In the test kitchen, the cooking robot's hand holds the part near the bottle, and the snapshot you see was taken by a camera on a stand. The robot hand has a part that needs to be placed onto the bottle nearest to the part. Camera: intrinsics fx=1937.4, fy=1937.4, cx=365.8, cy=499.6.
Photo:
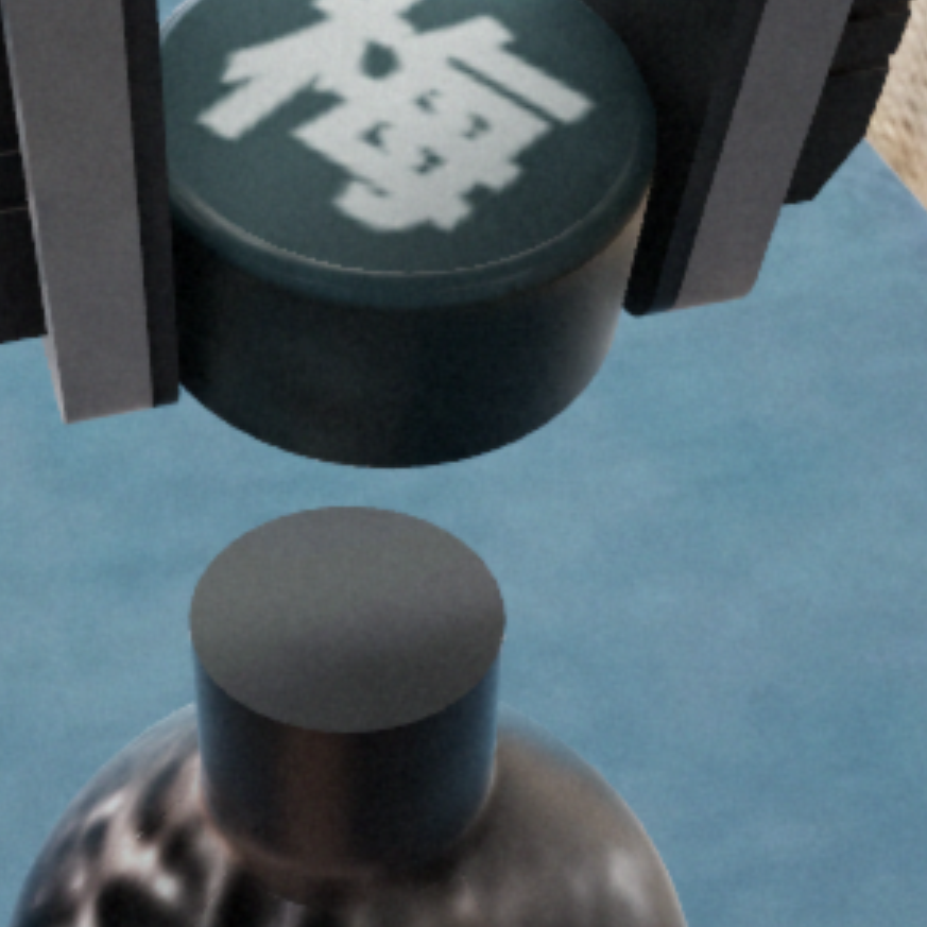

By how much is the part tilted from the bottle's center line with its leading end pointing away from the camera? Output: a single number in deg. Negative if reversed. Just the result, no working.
11

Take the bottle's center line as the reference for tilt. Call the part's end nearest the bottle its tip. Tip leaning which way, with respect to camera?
Away from the camera.

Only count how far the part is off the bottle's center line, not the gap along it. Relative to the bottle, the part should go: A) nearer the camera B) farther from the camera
B

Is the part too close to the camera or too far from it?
Too close

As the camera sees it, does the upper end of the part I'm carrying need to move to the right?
No
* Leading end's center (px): (379, 279)
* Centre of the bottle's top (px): (347, 612)
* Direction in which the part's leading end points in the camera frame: [-0.05, 0.59, 0.80]
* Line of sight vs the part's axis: 43°
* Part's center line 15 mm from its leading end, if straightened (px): (381, 63)
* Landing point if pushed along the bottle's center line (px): (375, 666)
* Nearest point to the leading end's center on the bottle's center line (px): (346, 227)
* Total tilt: 12°
